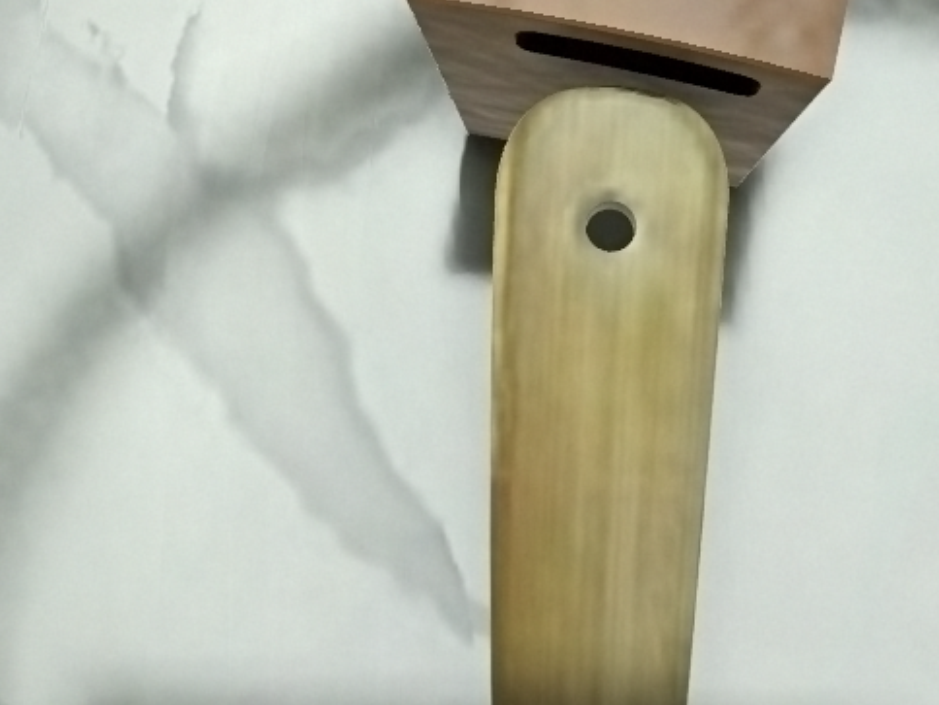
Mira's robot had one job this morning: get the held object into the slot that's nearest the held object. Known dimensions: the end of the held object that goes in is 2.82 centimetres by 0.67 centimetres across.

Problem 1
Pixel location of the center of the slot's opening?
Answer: (637, 61)
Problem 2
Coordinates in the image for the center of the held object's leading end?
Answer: (619, 89)
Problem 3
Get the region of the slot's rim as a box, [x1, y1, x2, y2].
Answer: [514, 31, 760, 95]
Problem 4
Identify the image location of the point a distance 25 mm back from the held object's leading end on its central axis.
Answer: (605, 286)
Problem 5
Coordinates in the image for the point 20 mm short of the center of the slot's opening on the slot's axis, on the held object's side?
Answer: (602, 217)
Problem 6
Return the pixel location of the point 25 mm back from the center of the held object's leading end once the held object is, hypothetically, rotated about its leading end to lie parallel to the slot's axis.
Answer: (575, 282)
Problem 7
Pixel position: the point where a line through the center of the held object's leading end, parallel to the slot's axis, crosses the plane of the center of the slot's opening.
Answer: (624, 68)
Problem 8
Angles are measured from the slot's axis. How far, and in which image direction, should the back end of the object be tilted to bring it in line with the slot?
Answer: 8.5° to the left
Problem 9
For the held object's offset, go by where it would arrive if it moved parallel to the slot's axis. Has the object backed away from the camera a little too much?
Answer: Yes
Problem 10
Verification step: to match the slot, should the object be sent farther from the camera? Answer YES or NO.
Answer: NO
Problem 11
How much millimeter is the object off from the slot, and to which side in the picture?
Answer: 1 mm to the left
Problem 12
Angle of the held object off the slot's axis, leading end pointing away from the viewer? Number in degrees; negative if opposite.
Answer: -1.0
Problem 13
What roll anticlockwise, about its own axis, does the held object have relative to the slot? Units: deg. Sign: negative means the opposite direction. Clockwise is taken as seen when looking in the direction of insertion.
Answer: 0.0
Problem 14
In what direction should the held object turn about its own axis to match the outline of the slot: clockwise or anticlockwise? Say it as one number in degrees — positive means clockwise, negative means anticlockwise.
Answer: 0.0
